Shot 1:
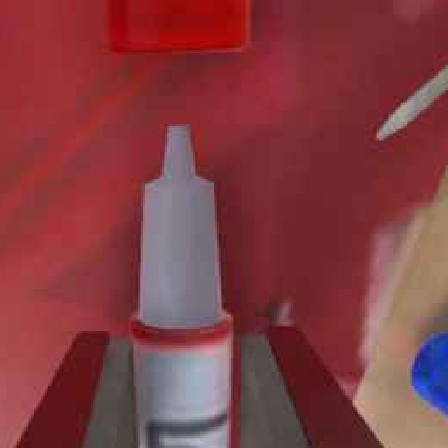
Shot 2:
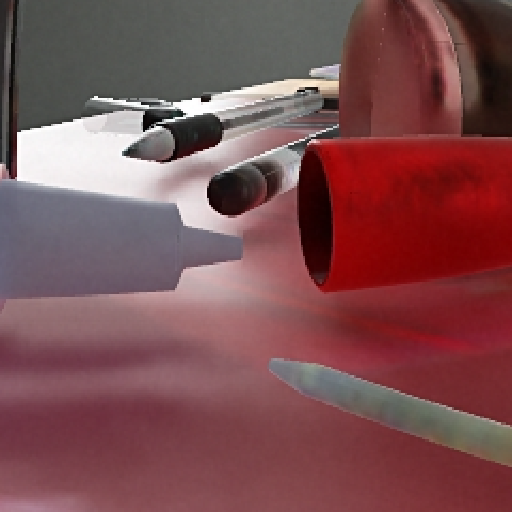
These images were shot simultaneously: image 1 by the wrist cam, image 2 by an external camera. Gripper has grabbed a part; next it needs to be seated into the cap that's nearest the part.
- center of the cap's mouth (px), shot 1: [177, 53]
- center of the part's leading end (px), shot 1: [178, 125]
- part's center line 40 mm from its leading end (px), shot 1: [178, 417]
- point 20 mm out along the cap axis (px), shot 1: [180, 231]
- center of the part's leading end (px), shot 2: [241, 248]
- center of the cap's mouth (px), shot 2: [313, 216]
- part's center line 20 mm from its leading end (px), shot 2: [44, 240]
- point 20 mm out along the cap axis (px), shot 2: [119, 226]
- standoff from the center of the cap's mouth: 8 mm
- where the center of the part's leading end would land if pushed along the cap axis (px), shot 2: [314, 243]
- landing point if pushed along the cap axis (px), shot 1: [177, 53]
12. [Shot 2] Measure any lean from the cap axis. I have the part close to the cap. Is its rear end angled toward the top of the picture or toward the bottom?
Top
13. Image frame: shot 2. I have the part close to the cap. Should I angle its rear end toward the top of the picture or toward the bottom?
Bottom
